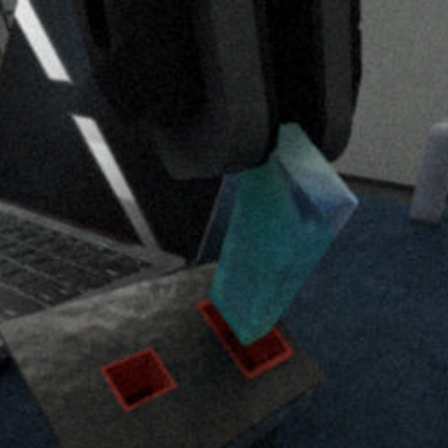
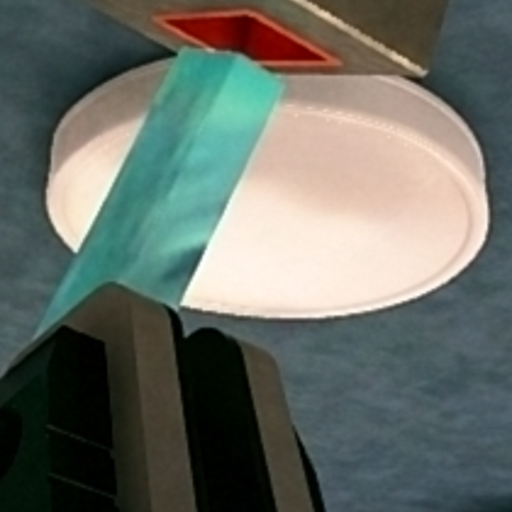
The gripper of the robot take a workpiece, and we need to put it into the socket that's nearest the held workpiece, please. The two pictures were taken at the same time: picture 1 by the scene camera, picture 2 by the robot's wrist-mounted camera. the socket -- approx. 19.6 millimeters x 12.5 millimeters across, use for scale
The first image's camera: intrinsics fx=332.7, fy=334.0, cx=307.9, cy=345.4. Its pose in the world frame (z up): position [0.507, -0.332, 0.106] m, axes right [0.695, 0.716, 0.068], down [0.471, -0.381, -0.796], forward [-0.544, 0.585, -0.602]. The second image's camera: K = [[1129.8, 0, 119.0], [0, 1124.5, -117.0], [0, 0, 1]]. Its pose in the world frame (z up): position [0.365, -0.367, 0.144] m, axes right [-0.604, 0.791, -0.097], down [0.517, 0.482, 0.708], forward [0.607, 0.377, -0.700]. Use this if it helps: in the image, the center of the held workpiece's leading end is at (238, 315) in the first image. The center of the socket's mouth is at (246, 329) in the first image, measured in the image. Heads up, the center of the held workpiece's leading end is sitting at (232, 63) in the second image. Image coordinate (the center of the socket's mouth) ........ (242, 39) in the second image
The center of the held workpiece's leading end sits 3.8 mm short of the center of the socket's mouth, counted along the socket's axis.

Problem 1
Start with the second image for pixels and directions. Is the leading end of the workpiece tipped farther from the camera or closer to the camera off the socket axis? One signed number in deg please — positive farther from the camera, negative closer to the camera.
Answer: -3
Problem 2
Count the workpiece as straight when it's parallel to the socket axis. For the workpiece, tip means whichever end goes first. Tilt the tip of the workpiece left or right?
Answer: Left
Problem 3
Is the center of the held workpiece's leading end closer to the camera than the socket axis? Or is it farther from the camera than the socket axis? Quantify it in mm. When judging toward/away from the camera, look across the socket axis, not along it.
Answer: closer, 2.8 mm
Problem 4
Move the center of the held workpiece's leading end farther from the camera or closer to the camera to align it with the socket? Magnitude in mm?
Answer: farther, 2.8 mm
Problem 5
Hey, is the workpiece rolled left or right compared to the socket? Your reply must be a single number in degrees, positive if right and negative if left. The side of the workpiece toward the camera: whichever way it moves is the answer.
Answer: -3
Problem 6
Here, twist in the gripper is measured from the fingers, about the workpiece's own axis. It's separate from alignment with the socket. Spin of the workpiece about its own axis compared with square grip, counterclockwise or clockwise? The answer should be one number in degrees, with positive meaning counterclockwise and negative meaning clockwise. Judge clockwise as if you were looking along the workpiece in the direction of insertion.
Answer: +6
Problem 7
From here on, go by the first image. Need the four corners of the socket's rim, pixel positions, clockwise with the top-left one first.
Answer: (201, 307), (244, 291), (288, 350), (247, 372)
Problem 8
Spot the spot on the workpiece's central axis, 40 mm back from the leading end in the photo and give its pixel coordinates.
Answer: (303, 177)
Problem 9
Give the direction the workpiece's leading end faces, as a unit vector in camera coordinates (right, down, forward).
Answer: [-0.39, 0.38, 0.84]
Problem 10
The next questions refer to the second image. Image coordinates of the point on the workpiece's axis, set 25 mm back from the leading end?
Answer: (136, 257)
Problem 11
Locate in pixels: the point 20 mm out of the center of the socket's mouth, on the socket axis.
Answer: (185, 195)
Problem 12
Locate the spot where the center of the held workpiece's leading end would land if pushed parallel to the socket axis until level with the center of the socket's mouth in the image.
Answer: (243, 34)
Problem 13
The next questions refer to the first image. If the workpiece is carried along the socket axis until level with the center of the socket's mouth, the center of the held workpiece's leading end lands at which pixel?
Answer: (235, 324)
